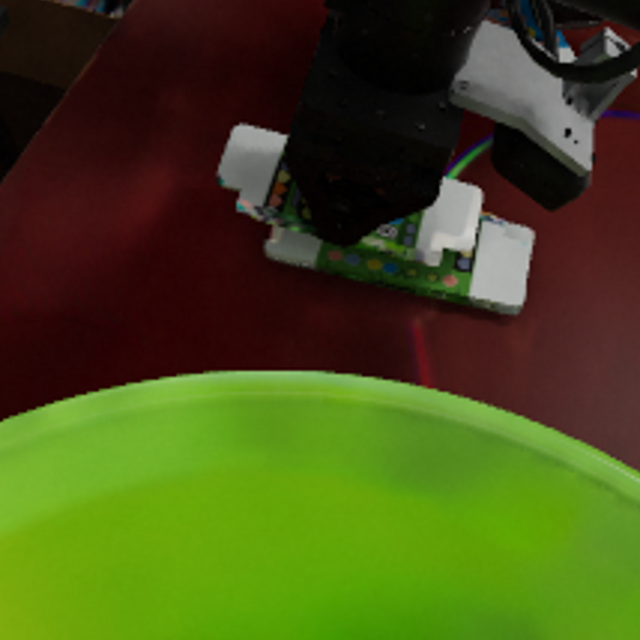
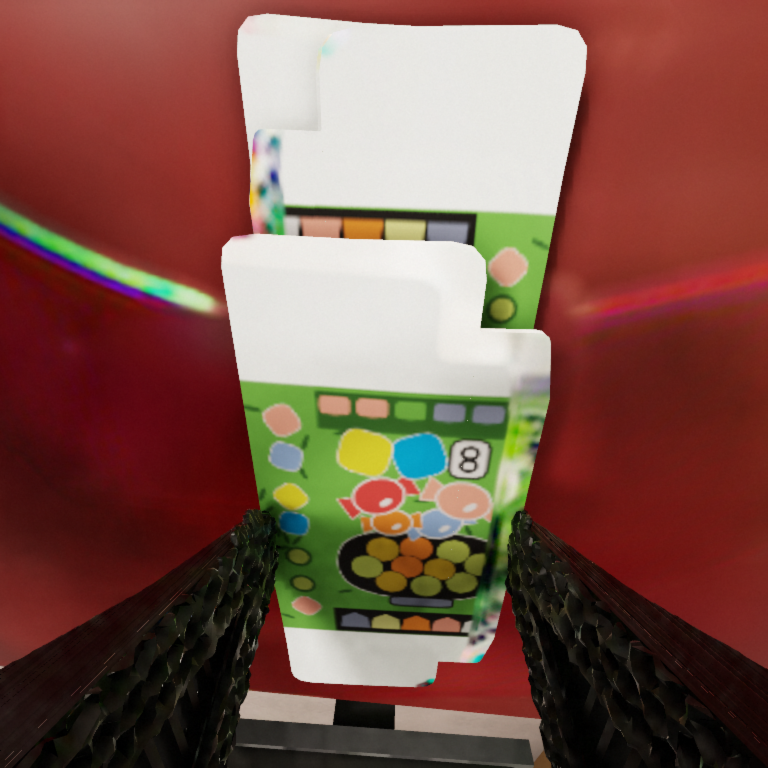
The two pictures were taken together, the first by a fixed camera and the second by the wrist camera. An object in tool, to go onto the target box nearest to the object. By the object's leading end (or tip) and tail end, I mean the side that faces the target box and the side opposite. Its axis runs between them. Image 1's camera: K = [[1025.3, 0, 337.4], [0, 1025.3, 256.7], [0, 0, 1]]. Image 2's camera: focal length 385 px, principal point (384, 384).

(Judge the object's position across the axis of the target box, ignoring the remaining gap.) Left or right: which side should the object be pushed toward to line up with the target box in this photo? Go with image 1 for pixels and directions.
right
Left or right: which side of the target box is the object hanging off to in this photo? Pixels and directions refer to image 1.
left
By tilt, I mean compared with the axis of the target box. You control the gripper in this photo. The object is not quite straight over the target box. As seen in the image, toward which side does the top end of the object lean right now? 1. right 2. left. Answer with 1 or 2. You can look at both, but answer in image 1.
1
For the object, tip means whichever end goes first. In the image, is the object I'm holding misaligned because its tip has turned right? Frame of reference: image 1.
No
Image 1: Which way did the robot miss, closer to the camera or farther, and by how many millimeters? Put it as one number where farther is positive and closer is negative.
+1.4 mm
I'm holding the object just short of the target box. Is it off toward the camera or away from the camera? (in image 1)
It's off away from the camera.
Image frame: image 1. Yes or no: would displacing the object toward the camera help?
Yes
